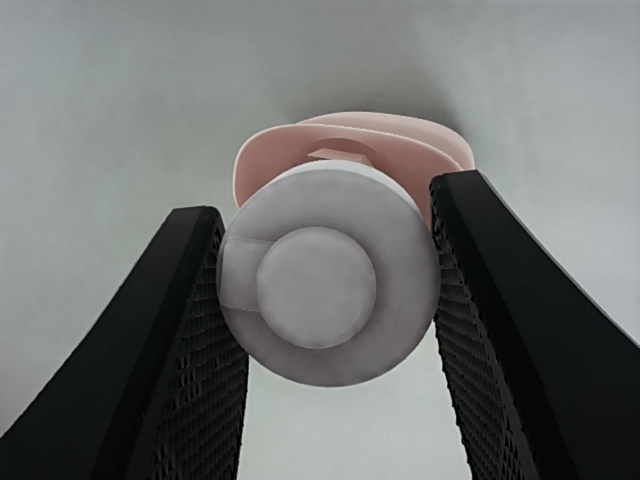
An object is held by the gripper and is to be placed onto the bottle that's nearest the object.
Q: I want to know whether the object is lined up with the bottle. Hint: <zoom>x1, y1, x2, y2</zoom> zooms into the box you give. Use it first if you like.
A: <zoom>190, 90, 530, 430</zoom>
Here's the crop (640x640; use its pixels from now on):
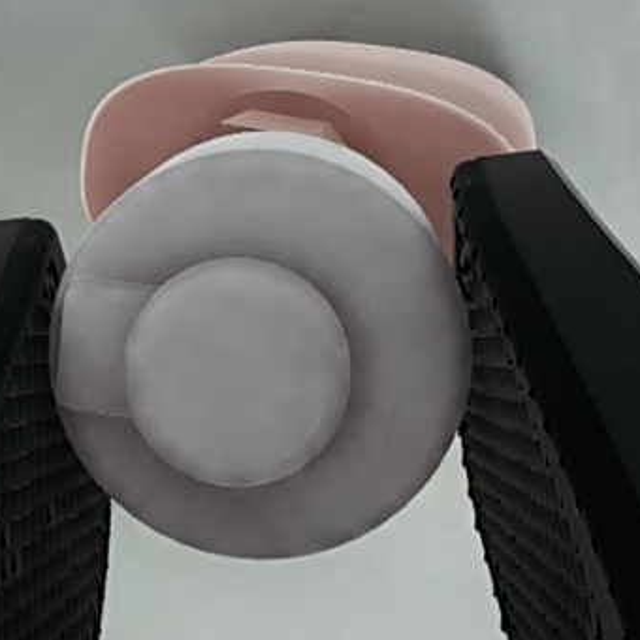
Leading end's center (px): (270, 310)
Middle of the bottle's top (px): (247, 235)
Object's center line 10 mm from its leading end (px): (261, 346)
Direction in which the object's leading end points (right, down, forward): [0.08, -0.20, 0.98]
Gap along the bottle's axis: 19.9 mm
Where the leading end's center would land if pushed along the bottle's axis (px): (314, 254)
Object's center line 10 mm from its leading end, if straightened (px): (240, 349)
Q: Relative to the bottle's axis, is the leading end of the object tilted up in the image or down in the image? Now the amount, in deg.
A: 1° down
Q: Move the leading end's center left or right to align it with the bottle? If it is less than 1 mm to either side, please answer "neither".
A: Left
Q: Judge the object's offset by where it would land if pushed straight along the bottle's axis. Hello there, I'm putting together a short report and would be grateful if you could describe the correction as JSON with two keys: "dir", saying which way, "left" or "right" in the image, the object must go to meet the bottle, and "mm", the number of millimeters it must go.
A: {"dir": "left", "mm": 5.8}
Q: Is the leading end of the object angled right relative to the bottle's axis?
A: No
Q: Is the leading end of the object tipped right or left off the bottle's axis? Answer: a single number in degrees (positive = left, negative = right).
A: 8
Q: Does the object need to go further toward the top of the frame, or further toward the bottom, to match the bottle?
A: Further toward the top
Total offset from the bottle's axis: 6.0 mm
